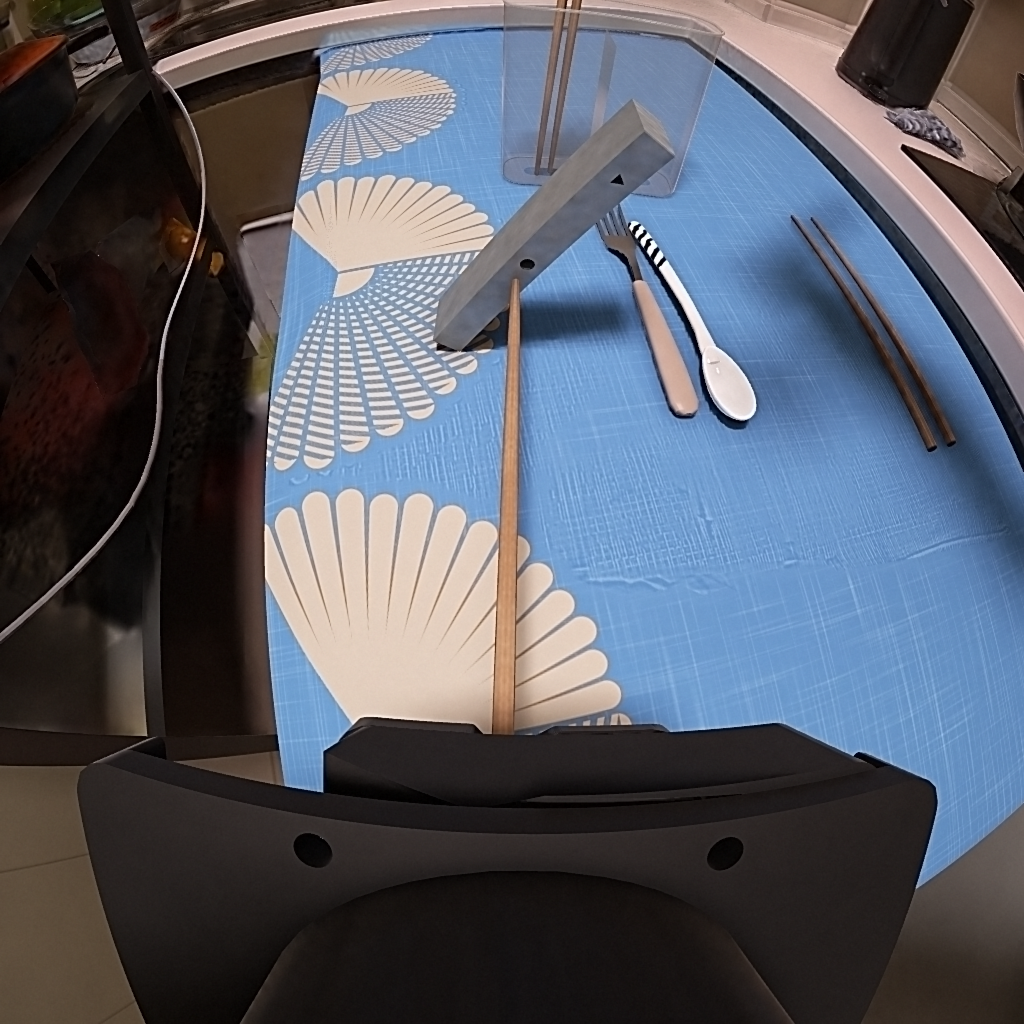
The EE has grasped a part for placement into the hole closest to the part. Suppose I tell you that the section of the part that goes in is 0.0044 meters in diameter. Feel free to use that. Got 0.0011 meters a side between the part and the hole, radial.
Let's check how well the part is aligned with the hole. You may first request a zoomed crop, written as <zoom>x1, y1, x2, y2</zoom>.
<zoom>460, 230, 560, 330</zoom>
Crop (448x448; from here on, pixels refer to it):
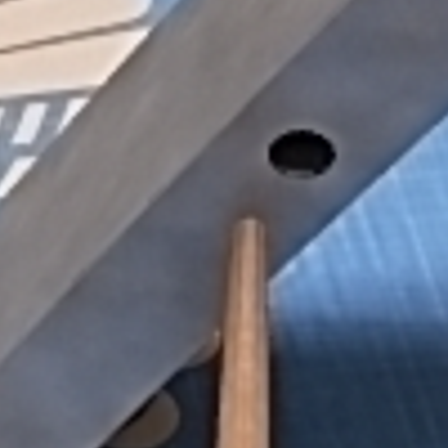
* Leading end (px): (249, 226)
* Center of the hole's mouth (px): (301, 154)
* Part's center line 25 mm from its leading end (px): (245, 382)
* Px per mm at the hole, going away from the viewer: 7.2
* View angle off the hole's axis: 41 degrees
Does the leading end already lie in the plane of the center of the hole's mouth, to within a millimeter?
Yes
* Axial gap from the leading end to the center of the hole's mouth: 0 mm
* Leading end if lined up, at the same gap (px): (301, 156)
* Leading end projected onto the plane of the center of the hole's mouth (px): (249, 225)
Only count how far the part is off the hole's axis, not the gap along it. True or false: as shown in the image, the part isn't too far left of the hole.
False
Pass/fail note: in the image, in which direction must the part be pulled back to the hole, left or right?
Right
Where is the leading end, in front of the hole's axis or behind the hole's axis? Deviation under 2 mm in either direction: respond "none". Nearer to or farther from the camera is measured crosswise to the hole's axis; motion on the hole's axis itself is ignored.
Behind
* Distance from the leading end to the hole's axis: 11 mm
